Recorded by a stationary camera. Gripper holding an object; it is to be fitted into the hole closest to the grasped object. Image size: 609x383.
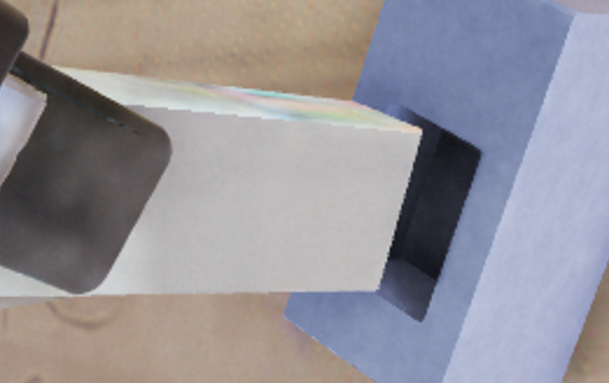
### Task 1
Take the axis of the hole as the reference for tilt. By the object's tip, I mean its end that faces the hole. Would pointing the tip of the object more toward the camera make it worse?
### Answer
Yes
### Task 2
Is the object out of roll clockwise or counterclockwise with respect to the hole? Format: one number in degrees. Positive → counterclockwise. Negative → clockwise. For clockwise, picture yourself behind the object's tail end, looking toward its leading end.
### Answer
7
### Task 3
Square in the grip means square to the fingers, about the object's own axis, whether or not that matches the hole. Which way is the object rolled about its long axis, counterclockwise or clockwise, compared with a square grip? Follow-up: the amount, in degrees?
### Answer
counterclockwise, 1 degree
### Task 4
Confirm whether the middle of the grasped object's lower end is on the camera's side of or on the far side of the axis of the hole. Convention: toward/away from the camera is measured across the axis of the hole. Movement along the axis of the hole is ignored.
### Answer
far side
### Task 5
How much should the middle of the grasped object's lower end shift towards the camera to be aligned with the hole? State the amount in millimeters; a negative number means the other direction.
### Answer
2
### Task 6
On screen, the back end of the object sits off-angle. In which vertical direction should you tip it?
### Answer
Down
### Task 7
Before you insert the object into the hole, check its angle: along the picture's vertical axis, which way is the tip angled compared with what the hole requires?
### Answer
Down
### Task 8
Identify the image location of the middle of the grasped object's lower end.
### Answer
(366, 195)
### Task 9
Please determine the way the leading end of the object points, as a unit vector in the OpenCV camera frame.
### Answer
[0.66, 0.07, 0.75]
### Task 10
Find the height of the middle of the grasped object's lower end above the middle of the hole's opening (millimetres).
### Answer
7 mm
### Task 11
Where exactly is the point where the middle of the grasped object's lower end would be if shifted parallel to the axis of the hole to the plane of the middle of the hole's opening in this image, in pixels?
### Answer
(395, 192)
